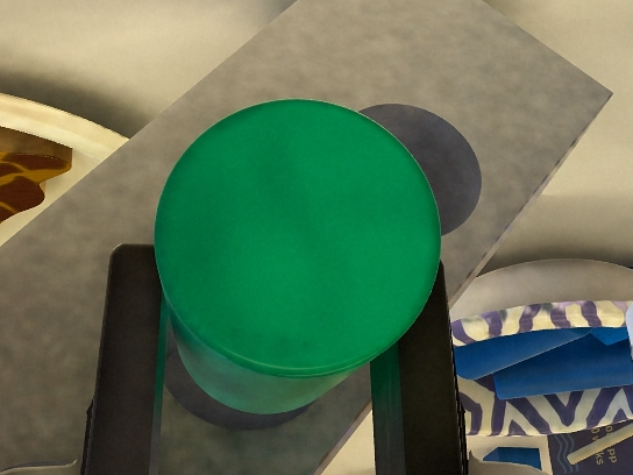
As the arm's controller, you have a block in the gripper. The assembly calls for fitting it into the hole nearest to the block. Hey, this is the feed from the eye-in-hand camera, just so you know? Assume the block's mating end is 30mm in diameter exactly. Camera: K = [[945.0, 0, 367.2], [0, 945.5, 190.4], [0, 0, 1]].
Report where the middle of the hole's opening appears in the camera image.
[248, 338]

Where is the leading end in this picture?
[267, 320]

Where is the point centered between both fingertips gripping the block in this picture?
[274, 287]

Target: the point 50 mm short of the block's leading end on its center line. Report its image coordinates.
[292, 255]

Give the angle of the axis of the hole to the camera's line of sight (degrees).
23 deg

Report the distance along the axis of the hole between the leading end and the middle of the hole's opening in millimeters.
10.3 mm

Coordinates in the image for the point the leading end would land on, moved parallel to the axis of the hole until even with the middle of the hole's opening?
[260, 344]

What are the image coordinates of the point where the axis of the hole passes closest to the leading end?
[254, 315]

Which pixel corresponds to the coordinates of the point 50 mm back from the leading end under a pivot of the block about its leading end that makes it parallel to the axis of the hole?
[319, 155]

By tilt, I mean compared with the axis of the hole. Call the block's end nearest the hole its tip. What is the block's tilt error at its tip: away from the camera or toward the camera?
The tip is off by 15° away from the camera.
